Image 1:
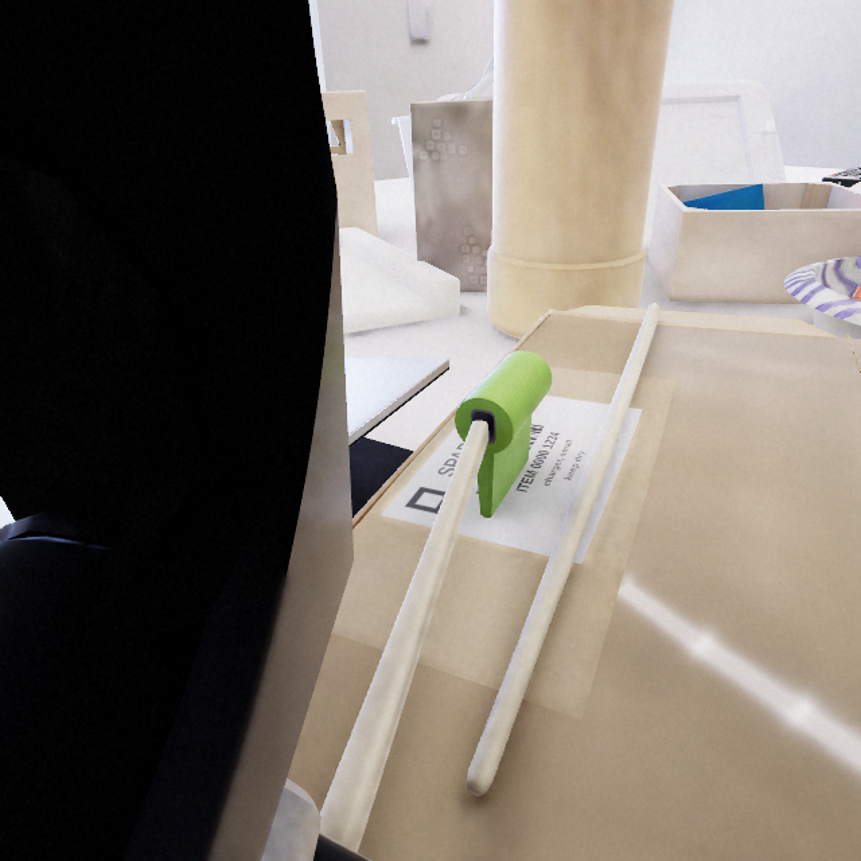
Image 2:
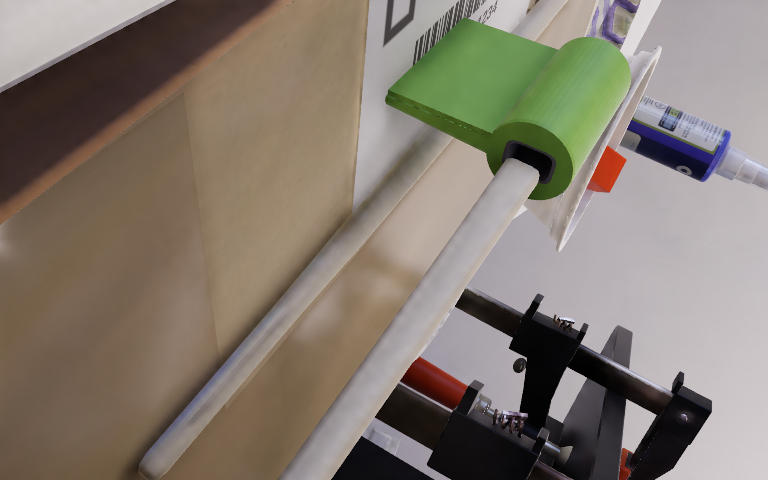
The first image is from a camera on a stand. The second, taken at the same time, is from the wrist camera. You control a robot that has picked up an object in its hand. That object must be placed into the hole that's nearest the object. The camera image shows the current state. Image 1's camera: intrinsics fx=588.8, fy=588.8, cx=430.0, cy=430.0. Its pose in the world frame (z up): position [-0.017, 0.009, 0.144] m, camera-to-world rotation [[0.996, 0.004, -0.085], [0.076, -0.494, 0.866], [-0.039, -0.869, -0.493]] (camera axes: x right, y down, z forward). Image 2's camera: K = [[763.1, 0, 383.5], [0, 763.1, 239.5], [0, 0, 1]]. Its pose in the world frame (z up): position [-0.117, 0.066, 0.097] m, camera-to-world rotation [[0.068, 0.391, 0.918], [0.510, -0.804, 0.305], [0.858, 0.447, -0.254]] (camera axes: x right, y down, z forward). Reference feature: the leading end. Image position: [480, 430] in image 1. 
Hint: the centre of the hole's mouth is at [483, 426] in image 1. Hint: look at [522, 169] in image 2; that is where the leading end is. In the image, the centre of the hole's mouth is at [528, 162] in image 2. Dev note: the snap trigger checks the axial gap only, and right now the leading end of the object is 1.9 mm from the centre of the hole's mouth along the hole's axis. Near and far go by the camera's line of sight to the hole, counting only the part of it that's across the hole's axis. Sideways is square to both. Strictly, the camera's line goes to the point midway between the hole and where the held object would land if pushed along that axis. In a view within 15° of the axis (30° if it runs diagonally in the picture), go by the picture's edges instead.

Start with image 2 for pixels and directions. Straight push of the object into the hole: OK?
No. Tilt the object's rear end 12° towards the camera, pivoting on its leading end. Then guide it straight in.
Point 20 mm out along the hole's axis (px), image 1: [443, 474]
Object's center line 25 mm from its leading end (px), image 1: [454, 503]
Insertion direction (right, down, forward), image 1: [0.45, -0.46, 0.77]
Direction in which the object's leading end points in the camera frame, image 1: [0.25, -0.51, 0.82]
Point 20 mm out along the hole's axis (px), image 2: [470, 243]
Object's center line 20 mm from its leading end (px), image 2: [454, 268]
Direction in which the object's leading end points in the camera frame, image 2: [0.54, -0.70, 0.46]
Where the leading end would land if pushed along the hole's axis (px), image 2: [527, 162]
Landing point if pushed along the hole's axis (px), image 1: [484, 426]
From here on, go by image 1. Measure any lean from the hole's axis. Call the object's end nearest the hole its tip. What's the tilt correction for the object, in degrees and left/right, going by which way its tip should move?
11° right
